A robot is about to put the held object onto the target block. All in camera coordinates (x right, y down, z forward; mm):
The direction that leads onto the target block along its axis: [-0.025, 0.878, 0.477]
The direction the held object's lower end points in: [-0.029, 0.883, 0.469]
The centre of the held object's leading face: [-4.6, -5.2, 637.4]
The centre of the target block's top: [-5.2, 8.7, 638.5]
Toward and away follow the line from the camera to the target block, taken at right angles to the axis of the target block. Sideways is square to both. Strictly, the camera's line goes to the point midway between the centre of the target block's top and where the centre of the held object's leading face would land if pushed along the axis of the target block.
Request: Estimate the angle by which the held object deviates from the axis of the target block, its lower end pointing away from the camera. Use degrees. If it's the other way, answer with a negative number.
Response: -1
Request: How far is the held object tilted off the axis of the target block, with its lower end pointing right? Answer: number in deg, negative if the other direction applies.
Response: 0
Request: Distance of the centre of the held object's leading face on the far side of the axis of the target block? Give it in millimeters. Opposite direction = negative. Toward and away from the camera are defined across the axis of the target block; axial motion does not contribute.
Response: 5.7
